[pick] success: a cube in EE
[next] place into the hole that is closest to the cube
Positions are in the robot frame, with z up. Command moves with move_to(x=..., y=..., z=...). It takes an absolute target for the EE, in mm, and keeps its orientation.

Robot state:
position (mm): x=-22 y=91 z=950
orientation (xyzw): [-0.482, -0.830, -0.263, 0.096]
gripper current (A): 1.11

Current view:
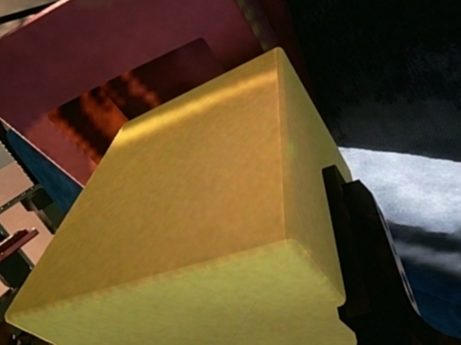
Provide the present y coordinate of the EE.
91 mm

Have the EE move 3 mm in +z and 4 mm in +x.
move_to(x=-18, y=91, z=953)
